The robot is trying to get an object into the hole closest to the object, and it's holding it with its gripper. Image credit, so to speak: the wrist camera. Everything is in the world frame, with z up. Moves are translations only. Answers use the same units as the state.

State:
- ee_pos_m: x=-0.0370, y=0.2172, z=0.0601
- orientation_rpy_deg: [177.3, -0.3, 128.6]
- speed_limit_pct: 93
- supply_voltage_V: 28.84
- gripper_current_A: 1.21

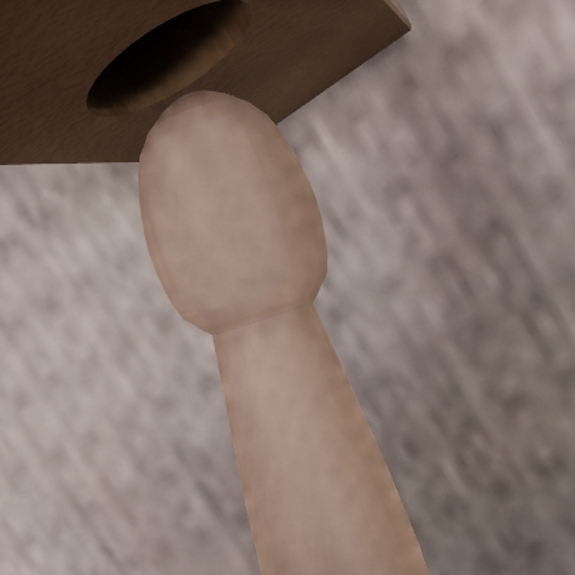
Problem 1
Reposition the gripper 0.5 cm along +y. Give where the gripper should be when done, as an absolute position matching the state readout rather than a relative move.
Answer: x=-0.0370, y=0.2222, z=0.0601
